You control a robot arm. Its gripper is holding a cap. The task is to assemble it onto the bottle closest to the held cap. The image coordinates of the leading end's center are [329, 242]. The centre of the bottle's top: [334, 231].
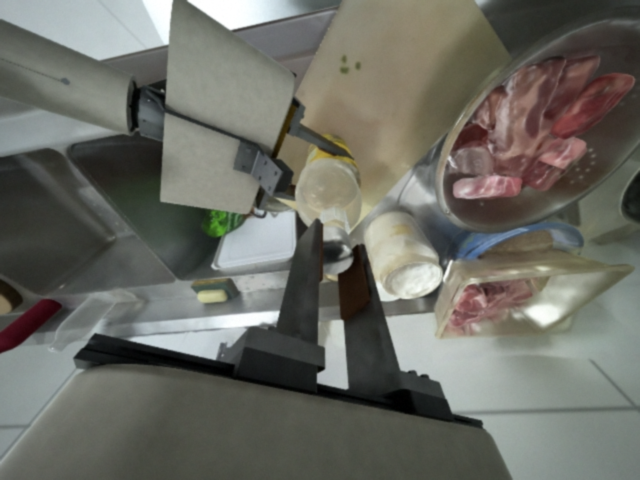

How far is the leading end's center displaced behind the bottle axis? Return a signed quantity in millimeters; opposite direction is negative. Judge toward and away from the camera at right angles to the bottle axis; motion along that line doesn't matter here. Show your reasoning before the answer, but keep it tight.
Leading end at [329, 242], bottle at [334, 231]
Gap along the axis ≈ 6.4 mm
Pushed straight on, it lands at [329, 237]
Its miss has a component of 5.5 px away from the viewer
Scale that way ≈ 1.06 px/mm
Offset = 5.5 / 1.06 = 5.2 mm
So: 5.2
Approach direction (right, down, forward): [0.01, -0.62, 0.78]
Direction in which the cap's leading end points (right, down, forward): [-0.01, -0.62, 0.79]
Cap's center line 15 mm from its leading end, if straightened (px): [330, 256]
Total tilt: 1 degree
